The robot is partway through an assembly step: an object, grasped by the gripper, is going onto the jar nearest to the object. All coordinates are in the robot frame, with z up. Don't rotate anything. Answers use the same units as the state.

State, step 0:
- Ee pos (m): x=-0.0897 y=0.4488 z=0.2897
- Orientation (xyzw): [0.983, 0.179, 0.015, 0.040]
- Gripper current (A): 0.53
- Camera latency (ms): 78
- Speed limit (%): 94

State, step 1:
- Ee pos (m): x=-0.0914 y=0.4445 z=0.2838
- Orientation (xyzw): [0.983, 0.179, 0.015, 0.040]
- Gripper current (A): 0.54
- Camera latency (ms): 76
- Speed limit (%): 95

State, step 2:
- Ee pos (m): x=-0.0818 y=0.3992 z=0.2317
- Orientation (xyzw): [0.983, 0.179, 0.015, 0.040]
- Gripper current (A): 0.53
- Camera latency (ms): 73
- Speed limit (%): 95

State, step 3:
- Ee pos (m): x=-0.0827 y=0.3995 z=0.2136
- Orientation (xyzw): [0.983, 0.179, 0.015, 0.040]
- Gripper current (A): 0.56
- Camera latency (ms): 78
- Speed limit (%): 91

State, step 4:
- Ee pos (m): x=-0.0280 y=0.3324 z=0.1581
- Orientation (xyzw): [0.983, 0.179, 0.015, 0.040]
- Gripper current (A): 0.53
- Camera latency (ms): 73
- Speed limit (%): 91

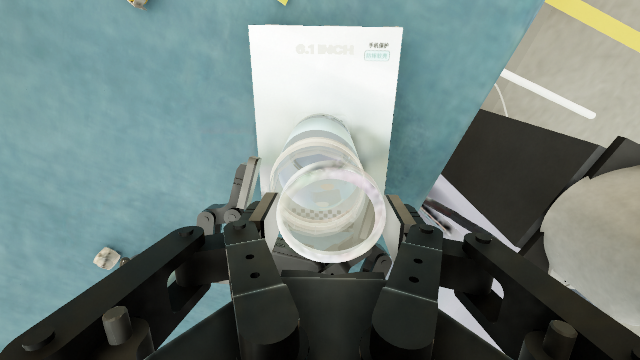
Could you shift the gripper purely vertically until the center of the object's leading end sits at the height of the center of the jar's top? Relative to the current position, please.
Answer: x=0.0000 y=0.0000 z=-0.0015

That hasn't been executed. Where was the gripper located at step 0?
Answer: x=-0.0897 y=0.4488 z=0.2897
